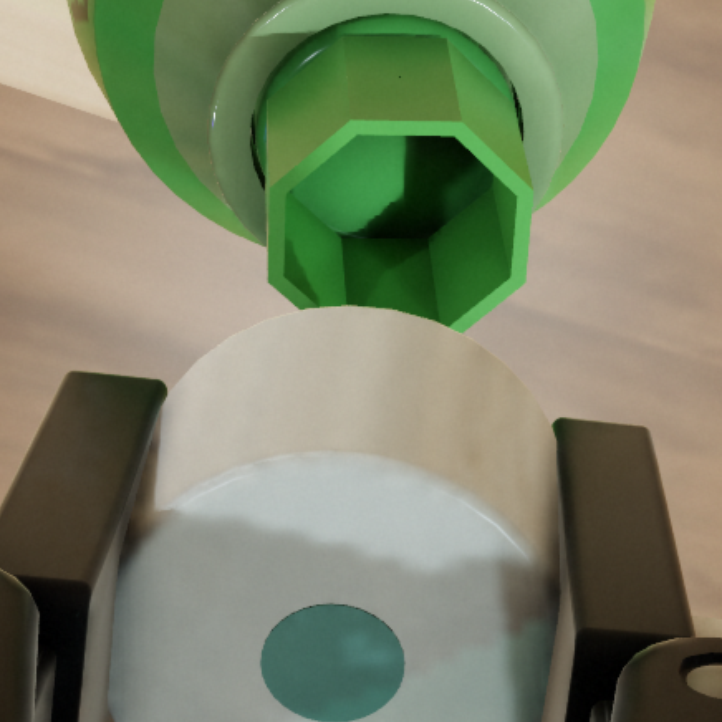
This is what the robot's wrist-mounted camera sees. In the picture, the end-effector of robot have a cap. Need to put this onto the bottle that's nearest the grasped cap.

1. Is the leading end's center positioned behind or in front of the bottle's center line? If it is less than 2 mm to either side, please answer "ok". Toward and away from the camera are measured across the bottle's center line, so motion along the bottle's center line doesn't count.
in front
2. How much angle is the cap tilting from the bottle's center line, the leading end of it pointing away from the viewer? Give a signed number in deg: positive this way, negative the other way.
5
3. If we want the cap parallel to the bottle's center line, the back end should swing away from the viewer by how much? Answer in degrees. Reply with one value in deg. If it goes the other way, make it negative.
5
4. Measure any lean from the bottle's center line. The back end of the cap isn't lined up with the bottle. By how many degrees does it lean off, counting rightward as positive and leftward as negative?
-6°
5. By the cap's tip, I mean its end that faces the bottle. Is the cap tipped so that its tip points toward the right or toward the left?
Its tip points toward the right.
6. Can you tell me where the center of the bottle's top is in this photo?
(400, 236)
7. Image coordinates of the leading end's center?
(355, 488)
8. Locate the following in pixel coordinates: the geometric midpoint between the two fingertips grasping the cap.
(348, 528)
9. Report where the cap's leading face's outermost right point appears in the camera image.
(565, 475)
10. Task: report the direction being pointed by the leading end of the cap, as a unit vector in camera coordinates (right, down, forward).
[-0.05, -0.42, 0.91]
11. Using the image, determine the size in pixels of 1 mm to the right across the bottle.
11.4
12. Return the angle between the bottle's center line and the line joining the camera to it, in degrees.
31°
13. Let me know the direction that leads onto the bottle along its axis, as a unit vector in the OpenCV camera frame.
[-0.15, -0.50, 0.85]
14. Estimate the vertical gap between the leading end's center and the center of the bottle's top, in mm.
41.0 mm
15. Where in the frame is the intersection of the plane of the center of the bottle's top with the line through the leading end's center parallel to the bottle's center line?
(333, 203)
